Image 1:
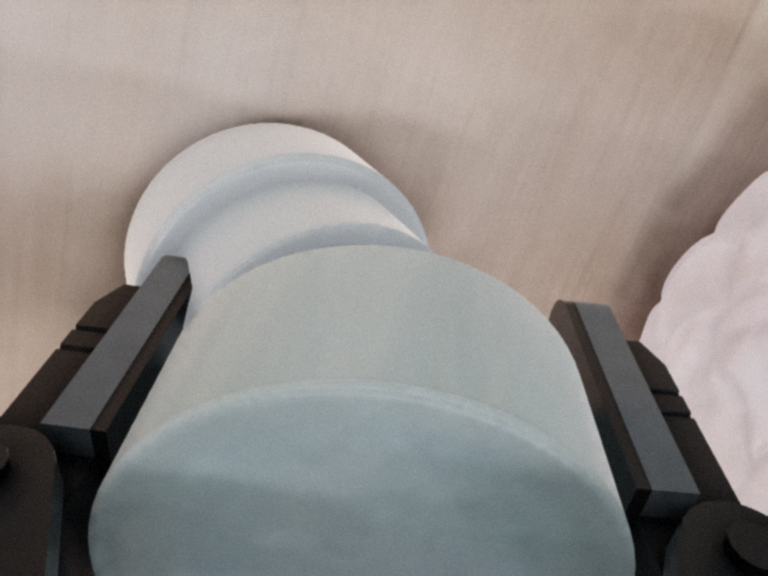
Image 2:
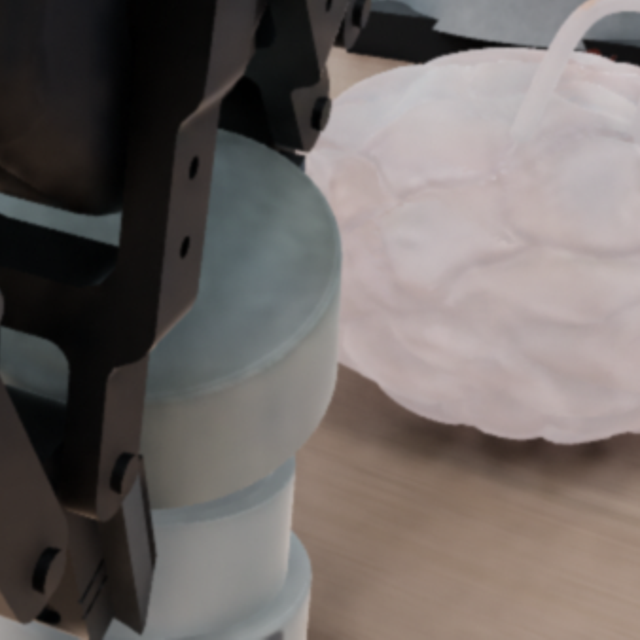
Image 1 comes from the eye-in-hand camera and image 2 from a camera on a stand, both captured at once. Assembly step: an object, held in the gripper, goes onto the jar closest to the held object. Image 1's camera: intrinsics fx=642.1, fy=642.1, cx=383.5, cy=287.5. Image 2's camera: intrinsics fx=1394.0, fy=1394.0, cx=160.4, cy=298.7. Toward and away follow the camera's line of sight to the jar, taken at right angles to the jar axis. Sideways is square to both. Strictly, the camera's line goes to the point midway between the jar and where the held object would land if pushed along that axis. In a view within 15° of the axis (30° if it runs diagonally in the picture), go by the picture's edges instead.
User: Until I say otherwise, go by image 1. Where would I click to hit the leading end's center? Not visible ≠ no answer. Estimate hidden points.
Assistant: (372, 426)
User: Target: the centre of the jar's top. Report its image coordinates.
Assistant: (332, 363)
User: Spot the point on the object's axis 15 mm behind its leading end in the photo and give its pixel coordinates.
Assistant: (363, 525)
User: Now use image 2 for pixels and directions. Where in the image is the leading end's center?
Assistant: (153, 358)
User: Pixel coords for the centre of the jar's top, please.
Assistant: (148, 449)
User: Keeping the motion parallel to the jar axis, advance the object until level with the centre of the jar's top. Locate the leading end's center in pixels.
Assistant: (149, 448)
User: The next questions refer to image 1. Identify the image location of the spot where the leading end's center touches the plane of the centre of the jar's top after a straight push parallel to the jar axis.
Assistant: (334, 363)
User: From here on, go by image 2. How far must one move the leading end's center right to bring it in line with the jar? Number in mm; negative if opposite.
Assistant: 0
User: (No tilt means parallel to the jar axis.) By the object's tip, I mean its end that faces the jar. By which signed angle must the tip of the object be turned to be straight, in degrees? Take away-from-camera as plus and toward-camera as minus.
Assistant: -26°
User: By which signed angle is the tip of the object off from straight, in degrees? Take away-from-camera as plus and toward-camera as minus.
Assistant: +26°
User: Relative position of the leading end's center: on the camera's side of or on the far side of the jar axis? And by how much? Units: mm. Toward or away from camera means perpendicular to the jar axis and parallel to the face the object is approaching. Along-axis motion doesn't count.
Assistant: 0 mm
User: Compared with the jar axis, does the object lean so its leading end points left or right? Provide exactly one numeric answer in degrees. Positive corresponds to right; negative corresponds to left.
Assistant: 5
